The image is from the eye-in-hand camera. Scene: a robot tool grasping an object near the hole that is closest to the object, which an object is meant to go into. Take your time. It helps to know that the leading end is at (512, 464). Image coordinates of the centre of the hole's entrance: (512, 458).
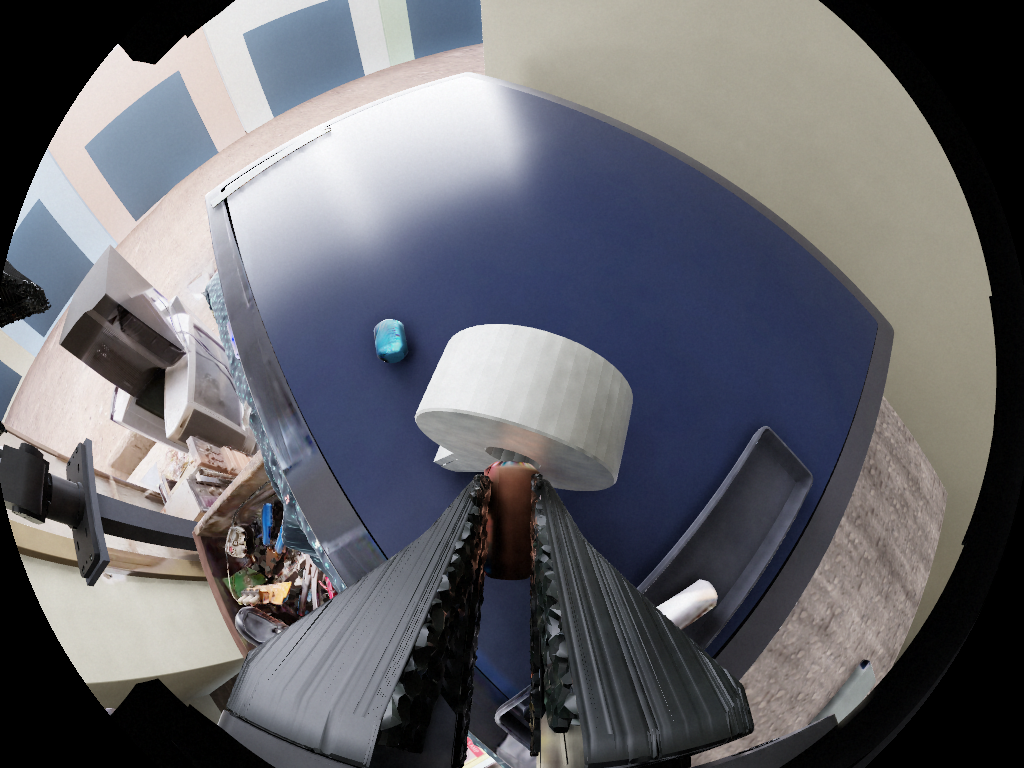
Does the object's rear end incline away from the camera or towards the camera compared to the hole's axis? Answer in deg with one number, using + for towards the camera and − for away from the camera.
-3
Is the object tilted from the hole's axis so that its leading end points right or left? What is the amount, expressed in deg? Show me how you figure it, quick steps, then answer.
Leading end at (512, 464)
30 mm back along its center line: (507, 567)
If it were straight, that would be at (479, 562)
The difference has a component of 28.8 px right
At about 3.6 px/mm, that's 28.8 / 3.6 = 8.0 mm
Its rear end leans asin(8.0 / 30) = 15° that way, so its leading end points left
=> left, 15 deg
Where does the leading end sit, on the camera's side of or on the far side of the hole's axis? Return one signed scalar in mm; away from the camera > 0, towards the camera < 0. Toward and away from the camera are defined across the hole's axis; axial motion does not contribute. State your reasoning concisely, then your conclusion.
Leading end at (512, 464), hole at (512, 458)
Gap along the axis ≈ 2.0 mm
Pushed straight in, it lands at (514, 457)
Its miss has a component of 1.2 px towards the camera
Scale that way ≈ 0.77 px/mm
Offset = 1.2 / 0.77 = 1.6 mm
=> -1.6
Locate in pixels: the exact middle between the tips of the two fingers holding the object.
(511, 493)
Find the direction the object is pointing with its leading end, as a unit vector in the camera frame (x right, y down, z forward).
[0.04, -0.93, 0.37]
